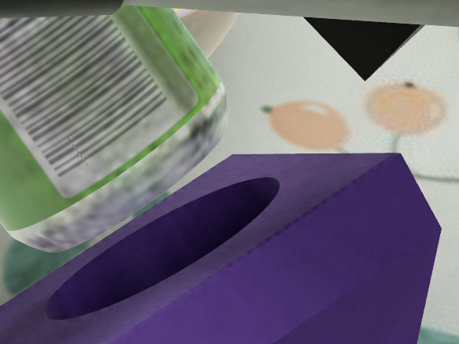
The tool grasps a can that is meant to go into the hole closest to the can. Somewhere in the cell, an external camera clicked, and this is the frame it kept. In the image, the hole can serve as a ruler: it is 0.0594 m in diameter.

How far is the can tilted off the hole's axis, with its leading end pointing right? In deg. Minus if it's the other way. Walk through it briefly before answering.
Leading end at (136, 187)
30 mm back along its center line: (57, 75)
If it were straight, that would be at (68, 68)
The difference has a component of 12.9 px left
At about 4.63 px/mm, that's 12.9 / 4.63 = 2.8 mm
Its rear end leans asin(2.8 / 30) = 5° that way, so its leading end points right
Answer: 5
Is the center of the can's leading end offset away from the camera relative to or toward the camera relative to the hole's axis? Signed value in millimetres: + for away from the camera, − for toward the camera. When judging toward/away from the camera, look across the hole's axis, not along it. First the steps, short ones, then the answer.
Leading end at (136, 187), hole at (161, 247)
Gap along the axis ≈ 14.9 mm
Pushed straight in, it lands at (169, 245)
Its miss has a component of 2.0 px toward the camera
Scale that way ≈ 0.96 px/mm
Offset = 2.0 / 0.96 = 2.1 mm
Answer: -2.1
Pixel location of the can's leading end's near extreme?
(147, 206)
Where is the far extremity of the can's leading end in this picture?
(126, 169)
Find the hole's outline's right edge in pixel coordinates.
(278, 180)
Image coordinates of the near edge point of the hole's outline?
(175, 273)
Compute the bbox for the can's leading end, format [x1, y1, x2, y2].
[42, 119, 231, 256]
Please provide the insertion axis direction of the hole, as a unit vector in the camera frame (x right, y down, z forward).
[0.48, 0.85, 0.22]
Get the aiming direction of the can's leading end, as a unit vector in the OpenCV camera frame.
[0.56, 0.80, 0.22]
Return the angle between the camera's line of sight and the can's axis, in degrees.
80 degrees
